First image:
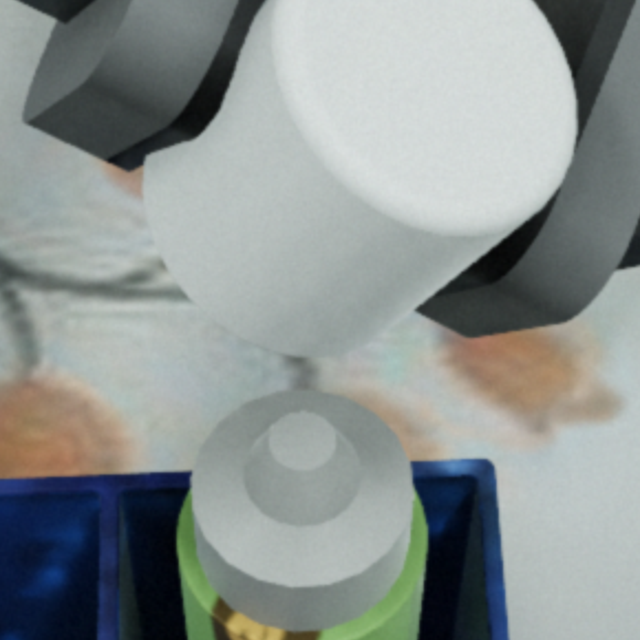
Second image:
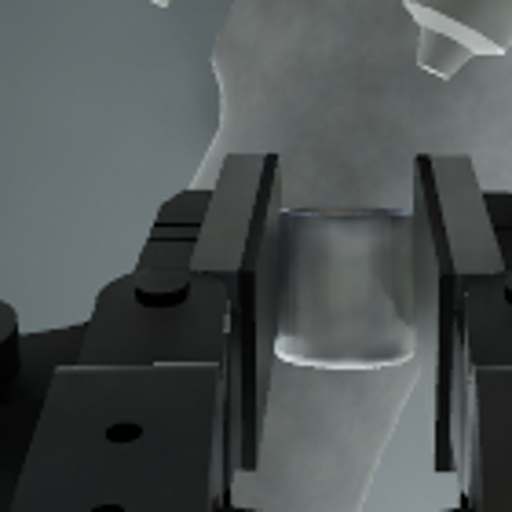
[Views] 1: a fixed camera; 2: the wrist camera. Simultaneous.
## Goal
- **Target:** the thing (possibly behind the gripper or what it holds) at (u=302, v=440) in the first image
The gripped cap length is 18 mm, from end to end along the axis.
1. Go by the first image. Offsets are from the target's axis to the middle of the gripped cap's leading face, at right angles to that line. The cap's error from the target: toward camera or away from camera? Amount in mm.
Away from camera, 3.1 mm.

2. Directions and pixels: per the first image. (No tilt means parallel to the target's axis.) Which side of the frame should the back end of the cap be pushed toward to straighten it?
Left

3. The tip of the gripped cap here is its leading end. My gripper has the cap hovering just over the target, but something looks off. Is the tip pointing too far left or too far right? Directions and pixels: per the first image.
Too far left.

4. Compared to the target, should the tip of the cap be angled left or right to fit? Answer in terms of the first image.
Right.

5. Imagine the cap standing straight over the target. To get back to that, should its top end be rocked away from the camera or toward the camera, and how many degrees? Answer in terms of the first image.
Away from the camera, 7 degrees.

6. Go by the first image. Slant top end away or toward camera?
away

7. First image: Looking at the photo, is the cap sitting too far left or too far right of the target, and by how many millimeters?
Too far left, 1.1 mm

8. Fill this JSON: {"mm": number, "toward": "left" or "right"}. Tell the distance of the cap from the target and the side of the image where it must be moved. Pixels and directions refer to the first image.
{"mm": 1.1, "toward": "right"}
